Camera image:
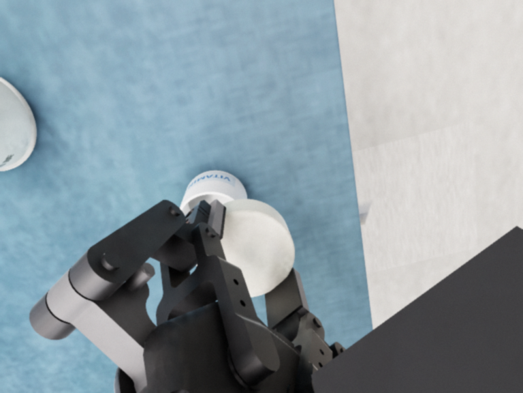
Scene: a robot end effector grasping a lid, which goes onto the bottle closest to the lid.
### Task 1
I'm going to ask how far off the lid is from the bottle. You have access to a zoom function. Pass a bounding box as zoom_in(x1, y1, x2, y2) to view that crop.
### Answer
zoom_in(150, 80, 360, 290)
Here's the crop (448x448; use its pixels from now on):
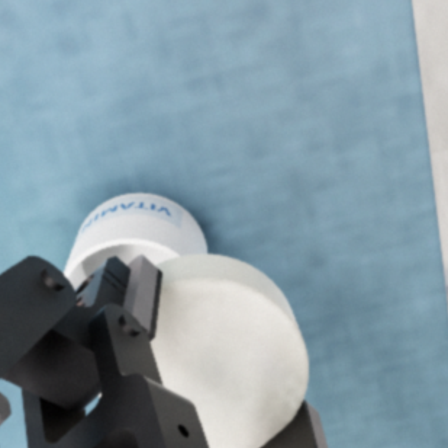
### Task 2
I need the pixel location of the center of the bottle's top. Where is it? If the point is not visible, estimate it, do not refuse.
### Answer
[131, 309]
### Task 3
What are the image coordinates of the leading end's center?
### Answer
[202, 342]
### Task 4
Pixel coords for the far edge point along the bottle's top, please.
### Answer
[127, 374]
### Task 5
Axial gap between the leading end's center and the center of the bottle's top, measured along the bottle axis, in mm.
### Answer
32 mm
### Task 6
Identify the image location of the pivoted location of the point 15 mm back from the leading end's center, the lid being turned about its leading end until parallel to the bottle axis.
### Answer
[202, 370]
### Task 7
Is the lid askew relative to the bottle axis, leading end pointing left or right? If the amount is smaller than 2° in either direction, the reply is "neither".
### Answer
neither
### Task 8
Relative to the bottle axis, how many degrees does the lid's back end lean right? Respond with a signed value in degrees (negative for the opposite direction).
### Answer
1
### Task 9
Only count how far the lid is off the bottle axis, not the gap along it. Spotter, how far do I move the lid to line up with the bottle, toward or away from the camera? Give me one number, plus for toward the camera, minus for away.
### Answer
-8 mm
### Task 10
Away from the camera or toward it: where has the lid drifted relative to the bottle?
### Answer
Toward it
